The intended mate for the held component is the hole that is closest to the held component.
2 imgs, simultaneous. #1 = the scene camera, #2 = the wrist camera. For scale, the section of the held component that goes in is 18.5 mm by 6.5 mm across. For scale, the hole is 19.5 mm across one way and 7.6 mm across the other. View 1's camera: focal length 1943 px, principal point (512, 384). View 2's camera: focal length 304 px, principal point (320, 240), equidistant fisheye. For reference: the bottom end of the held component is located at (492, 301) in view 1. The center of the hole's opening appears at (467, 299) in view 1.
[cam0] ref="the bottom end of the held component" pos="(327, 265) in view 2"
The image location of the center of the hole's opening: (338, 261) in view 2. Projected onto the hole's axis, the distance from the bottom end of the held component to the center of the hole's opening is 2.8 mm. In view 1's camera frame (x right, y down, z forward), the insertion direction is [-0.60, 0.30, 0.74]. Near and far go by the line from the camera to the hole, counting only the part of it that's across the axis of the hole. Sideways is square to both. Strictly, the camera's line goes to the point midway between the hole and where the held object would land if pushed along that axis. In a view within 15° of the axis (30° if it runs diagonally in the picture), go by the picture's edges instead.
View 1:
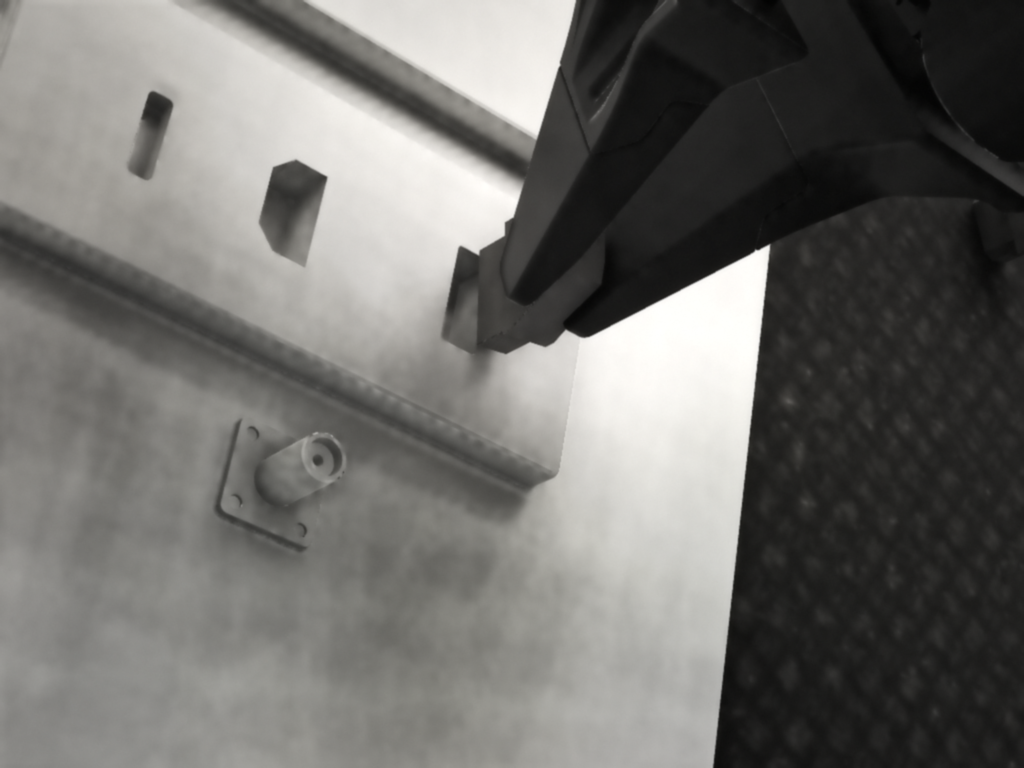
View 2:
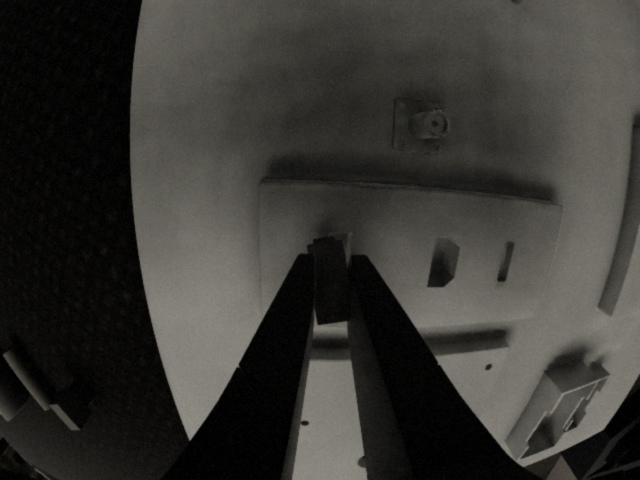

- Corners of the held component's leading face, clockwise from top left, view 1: (479, 249), (508, 260), (506, 354), (476, 345)
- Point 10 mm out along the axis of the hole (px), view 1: (500, 280)
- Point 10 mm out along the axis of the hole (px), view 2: (341, 274)
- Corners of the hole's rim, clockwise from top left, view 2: (328, 232), (352, 233), (347, 289), (325, 289)
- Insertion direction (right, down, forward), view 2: [-0.03, -0.30, 0.95]
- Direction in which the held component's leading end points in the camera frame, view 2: [-0.03, -0.28, 0.96]
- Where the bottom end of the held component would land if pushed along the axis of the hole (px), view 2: (327, 262)
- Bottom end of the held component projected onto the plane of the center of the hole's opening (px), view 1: (483, 307)
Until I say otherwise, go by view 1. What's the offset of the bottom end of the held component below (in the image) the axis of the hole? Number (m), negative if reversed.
0.0026
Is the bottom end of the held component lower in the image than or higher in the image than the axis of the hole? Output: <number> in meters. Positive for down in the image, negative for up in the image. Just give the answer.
0.0026
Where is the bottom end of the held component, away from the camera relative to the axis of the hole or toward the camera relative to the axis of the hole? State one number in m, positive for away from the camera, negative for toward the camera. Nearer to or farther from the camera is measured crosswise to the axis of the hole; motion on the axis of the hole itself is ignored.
0.0026
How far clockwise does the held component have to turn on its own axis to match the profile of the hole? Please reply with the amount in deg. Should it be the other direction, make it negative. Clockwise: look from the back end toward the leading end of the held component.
10
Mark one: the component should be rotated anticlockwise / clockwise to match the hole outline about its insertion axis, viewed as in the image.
clockwise
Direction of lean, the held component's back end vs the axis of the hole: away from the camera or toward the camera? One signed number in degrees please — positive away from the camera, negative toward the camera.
-1
